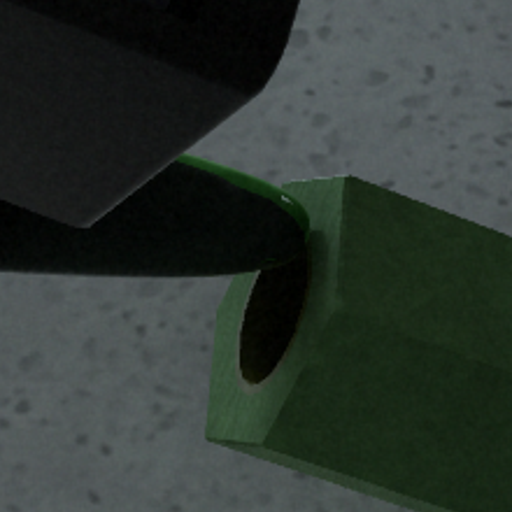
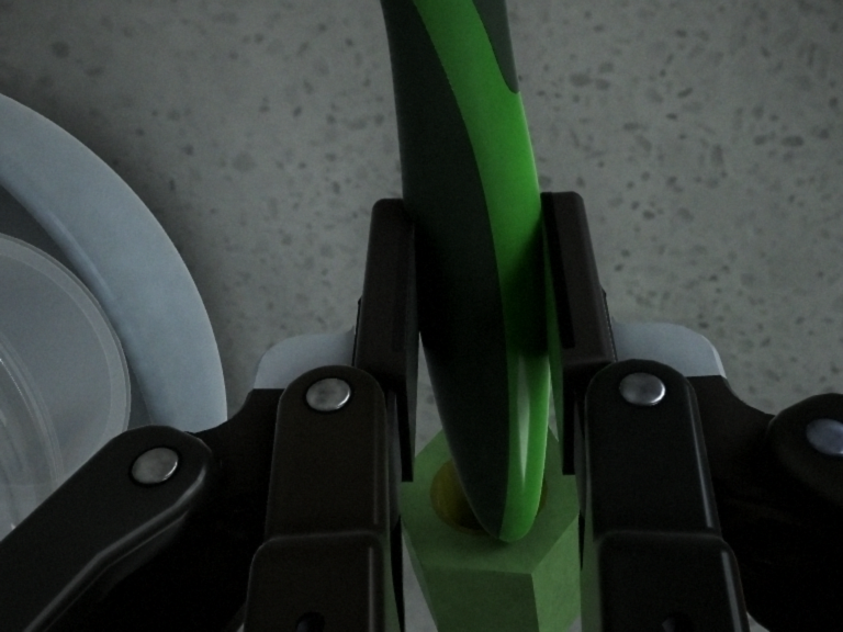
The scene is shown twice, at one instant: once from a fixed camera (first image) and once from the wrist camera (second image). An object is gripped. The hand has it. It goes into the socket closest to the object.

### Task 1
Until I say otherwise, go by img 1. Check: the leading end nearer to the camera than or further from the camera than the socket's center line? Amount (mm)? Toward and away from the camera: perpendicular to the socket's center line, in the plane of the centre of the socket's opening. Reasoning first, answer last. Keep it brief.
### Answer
Img 1: leading end at (309, 232), socket at (273, 309)
Img 2: leading end at (510, 535), socket at (488, 490)
Let g be the gap along the axis, d the offset away from img 1's camera, and s the offset downward in img 1
s ≈ -10.1 mm
In img 1 it looks -1.0 mm out along the axis: 0.94 g + 0.35 d + 0.01 s = -1.0
In img 2 it looks 2.6 mm across the axis (right is positive): 0.8 d - 0.59 s = 2.6
Solving: g = 0.6 mm, d = -4.2 mm
=> 4.2 mm nearer

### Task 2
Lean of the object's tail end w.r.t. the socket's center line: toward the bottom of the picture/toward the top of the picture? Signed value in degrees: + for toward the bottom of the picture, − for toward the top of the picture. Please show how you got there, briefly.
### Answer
Leading end at (309, 232)
10 mm back along its center line: (226, 221)
If it were straight, that would be at (234, 204)
The difference has a component of 18.3 px toward the bottom of the picture
At about 8.56 px/mm, that's 18.3 / 8.56 = 2.1 mm
Its tail end leans asin(2.1 / 10) = 12° that way, so its leading end points toward the top of the picture
=> +12

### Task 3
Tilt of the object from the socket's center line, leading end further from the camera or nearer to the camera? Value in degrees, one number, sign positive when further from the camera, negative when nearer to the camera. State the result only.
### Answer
-11

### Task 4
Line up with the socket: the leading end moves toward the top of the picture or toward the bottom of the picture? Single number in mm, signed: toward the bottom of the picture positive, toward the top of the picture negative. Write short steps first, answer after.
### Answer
Leading end at (309, 232), socket at (273, 309)
Gap along the axis ≈ 0.5 mm
Pushed straight in, it lands at (313, 233)
Its miss has a component of 85.0 px toward the top of the picture
Scale that way ≈ 8.43 px/mm
Offset = 85.0 / 8.43 = 10.1 mm
=> +10.1
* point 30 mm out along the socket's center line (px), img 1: (44, 227)
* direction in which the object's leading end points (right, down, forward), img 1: [0.98, 0.12, 0.17]
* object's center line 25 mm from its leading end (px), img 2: (495, 417)
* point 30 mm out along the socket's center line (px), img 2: (469, 382)
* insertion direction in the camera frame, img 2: [0.15, 0.71, 0.68]
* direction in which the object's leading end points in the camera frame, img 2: [0.15, 0.88, 0.45]
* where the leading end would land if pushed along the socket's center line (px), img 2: (511, 537)

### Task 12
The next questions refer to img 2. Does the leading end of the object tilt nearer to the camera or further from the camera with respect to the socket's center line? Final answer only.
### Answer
nearer

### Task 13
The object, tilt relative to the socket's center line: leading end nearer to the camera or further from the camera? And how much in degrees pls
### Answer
16° nearer
